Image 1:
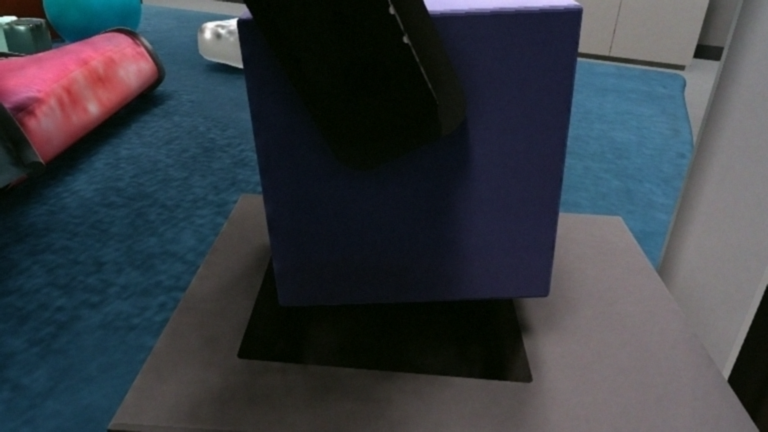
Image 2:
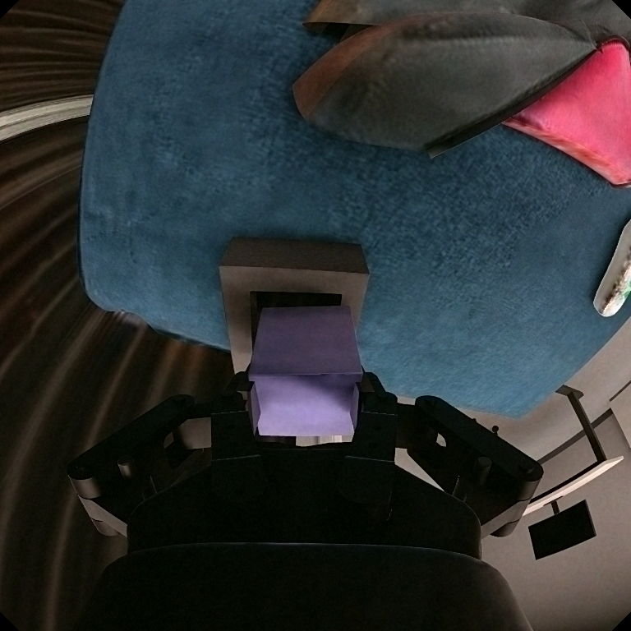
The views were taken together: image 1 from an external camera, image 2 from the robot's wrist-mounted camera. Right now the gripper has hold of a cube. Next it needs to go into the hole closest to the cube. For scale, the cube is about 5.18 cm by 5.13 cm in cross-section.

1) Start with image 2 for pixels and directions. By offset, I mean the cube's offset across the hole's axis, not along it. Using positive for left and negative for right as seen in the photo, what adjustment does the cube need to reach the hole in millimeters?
+7.9 mm
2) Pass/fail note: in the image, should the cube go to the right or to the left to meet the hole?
To the left
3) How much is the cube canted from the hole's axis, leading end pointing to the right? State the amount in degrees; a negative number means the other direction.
0
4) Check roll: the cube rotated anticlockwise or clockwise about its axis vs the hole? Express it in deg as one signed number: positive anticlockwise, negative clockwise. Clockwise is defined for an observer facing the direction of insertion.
4
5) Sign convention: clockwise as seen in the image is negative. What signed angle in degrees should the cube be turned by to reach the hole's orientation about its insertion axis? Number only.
-4
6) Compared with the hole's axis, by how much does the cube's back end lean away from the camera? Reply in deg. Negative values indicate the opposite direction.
-5
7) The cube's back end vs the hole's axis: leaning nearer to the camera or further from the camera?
nearer
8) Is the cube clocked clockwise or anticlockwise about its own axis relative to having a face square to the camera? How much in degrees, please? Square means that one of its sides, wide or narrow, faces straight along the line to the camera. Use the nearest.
2° anticlockwise
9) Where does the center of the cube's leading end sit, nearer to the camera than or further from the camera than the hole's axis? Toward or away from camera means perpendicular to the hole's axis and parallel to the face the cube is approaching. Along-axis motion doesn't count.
further
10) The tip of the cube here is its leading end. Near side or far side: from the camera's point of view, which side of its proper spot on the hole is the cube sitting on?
Far side
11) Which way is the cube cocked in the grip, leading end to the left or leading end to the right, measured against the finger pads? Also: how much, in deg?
0°
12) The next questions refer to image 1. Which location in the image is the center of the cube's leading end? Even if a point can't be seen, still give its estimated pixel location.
(402, 235)
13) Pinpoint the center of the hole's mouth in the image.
(385, 285)
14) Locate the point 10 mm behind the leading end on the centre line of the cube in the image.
(401, 195)
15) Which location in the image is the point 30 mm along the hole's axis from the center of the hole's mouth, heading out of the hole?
(392, 157)
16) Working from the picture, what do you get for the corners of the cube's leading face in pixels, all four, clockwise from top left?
(297, 190), (495, 180), (550, 298), (271, 312)
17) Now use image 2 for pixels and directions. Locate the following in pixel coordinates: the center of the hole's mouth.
(293, 326)
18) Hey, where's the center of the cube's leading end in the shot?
(305, 340)
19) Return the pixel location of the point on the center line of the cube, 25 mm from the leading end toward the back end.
(304, 369)
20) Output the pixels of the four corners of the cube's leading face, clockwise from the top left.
(259, 305), (350, 305), (344, 369), (268, 369)
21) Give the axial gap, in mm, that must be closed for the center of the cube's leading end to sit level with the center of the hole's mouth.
8.2 mm
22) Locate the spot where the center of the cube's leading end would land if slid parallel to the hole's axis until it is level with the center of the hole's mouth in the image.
(305, 330)
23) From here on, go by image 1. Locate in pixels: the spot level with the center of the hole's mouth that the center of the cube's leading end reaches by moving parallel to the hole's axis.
(400, 266)
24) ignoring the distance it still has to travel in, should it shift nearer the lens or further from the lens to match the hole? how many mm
nearer the lens, 8.0 mm
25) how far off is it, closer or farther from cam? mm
farther, 8.0 mm
